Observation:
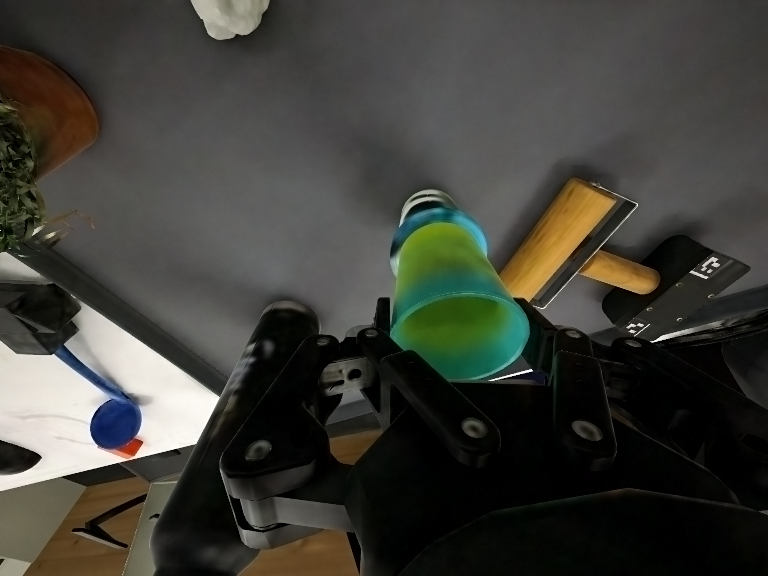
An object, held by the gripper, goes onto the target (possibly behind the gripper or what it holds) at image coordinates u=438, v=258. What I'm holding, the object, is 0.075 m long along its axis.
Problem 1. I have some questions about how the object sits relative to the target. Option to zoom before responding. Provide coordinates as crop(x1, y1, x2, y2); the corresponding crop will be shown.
crop(240, 80, 530, 370)
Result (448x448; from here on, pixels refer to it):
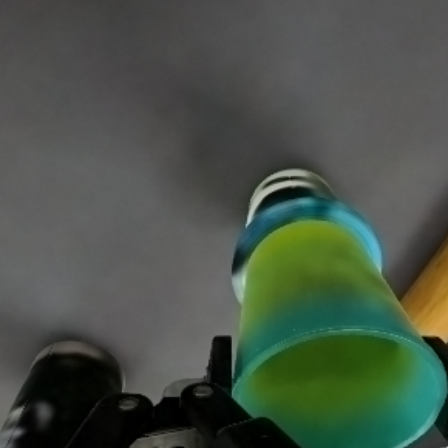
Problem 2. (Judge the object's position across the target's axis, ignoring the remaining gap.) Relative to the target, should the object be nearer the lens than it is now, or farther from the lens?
Farther
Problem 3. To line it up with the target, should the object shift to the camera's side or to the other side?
the other side
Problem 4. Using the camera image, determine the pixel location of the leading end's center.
(305, 271)
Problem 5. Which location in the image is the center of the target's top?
(306, 276)
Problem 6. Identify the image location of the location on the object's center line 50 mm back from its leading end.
(323, 351)
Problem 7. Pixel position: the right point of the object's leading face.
(365, 257)
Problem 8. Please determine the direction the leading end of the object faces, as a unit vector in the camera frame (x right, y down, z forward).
[0.02, -0.64, 0.77]
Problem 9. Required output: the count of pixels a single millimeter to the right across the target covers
2.1
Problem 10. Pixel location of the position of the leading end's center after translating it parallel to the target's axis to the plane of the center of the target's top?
(301, 251)
